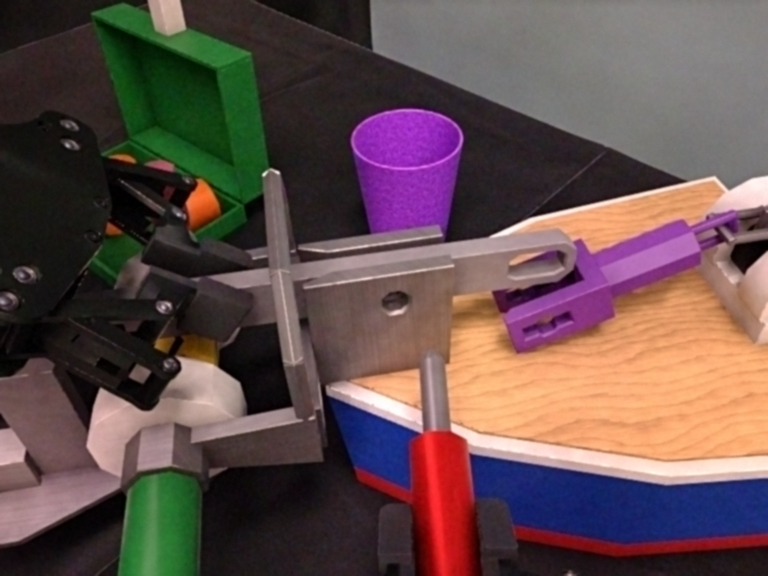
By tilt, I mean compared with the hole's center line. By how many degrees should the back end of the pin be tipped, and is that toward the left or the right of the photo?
9°, toward the right.
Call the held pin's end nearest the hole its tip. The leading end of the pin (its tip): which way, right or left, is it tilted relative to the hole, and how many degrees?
Right, 9°
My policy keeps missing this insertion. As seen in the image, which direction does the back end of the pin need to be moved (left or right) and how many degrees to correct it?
Right, 9 degrees
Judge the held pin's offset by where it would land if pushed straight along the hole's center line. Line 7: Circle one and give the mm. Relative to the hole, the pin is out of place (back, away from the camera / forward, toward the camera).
Back, away from the camera, 3 mm
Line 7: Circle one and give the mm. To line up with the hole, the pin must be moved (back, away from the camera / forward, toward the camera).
Forward, toward the camera, 3 mm
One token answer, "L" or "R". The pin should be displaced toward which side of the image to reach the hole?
L
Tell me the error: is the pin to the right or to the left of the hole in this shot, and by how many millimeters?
To the right, 7 millimeters
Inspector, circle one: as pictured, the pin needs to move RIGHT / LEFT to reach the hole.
Left
